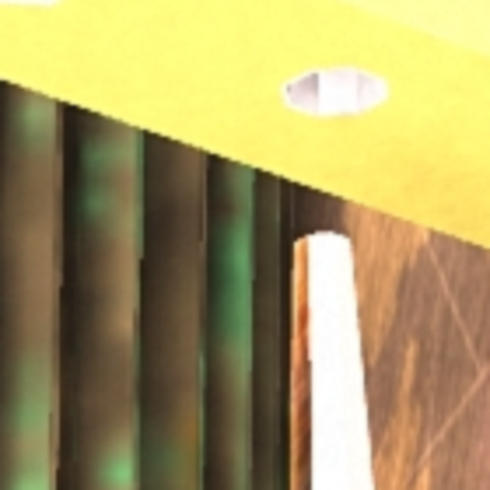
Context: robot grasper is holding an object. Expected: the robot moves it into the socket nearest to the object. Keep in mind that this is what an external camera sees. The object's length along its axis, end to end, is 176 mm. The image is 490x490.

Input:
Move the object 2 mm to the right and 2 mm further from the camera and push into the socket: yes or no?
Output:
Yes. It's already straight, so go ahead.

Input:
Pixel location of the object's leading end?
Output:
[322, 245]

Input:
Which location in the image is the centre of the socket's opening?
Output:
[334, 92]

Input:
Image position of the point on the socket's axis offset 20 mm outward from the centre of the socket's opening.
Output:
[342, 271]

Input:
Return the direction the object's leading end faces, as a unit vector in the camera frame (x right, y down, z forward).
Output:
[-0.05, -0.89, 0.45]

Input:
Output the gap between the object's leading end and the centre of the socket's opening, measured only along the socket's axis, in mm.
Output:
18 mm

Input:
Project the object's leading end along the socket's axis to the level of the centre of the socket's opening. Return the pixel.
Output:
[316, 82]
